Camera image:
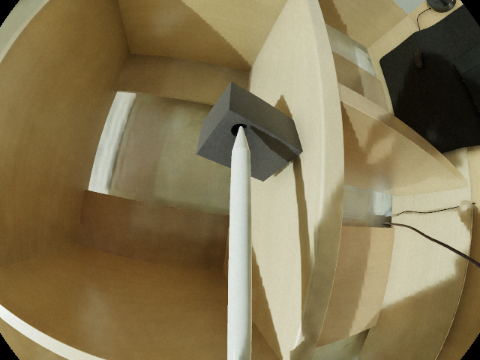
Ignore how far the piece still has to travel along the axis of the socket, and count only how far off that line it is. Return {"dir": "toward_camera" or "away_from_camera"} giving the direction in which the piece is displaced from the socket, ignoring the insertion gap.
{"dir": "toward_camera"}

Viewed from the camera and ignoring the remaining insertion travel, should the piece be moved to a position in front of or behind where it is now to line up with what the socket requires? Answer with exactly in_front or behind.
behind

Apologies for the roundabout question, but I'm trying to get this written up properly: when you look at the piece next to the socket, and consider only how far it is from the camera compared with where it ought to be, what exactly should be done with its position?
Move it farther from the camera

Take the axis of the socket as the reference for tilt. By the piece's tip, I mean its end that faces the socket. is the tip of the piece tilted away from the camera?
no

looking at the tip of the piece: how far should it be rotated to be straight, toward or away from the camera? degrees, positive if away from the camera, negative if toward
+8°

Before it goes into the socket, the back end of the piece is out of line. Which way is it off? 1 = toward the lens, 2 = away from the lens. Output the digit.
2
